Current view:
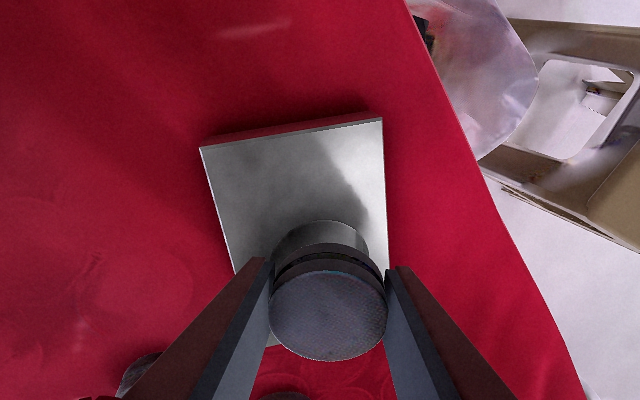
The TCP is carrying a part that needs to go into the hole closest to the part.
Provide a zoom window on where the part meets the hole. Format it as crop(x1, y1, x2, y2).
crop(250, 150, 450, 350)
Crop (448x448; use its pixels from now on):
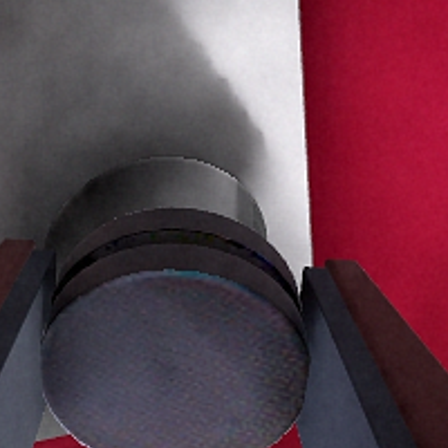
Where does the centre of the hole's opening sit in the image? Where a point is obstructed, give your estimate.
(157,258)
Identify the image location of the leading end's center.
(175,308)
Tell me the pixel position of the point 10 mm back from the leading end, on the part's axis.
(173,362)
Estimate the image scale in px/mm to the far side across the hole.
5.5
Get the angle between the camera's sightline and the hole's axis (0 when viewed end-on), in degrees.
36°
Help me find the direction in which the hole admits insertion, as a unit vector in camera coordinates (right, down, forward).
[-0.16, -0.40, 0.90]
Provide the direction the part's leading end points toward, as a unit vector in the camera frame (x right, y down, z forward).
[0.05, -0.44, 0.89]
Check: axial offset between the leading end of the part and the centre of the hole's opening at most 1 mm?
no
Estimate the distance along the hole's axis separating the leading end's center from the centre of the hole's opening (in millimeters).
13.0 mm
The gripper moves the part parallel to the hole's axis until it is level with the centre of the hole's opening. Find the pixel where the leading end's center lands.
(160,253)
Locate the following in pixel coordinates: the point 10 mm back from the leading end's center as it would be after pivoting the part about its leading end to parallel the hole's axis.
(190,359)
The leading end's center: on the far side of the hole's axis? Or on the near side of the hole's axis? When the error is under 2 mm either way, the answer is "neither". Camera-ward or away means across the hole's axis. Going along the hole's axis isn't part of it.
neither
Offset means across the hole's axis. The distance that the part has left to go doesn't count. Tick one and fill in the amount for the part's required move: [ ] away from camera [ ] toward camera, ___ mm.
Away from camera, 0.7 mm
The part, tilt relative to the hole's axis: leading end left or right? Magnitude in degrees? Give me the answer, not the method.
right, 12°
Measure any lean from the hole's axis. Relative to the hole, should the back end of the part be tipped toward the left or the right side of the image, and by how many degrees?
Toward the right side, 12 degrees
